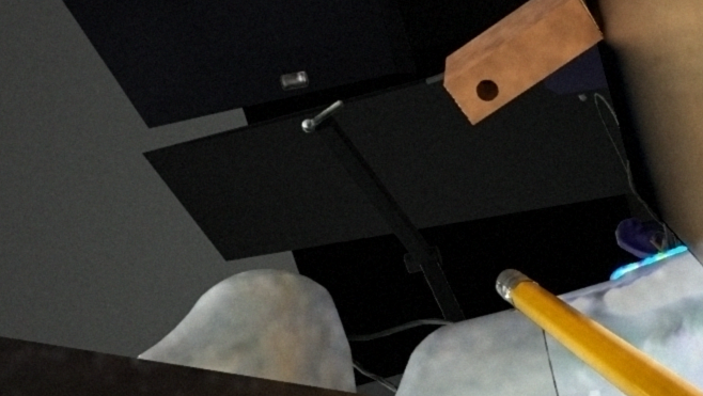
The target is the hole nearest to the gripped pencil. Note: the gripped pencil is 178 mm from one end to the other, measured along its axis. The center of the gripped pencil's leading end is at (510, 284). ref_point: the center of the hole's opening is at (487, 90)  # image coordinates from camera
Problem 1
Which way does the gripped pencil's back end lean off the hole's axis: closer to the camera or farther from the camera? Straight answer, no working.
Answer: Closer
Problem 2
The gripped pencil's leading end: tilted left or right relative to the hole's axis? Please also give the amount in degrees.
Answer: Left, 14°
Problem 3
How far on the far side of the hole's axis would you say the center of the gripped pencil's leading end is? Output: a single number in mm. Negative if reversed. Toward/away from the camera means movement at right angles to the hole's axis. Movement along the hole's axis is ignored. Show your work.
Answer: Leading end at (510, 284), hole at (487, 90)
Gap along the axis ≈ 181.3 mm
Pushed straight in, it lands at (494, 87)
Its miss has a component of 2.8 px closer to the camera
Scale that way ≈ 2.31 px/mm
Offset = 2.8 / 2.31 = 1.2 mm
So: -1.2
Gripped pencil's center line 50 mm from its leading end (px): (574, 329)
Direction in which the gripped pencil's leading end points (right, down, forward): [-0.33, -0.19, 0.93]
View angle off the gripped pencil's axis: 18°
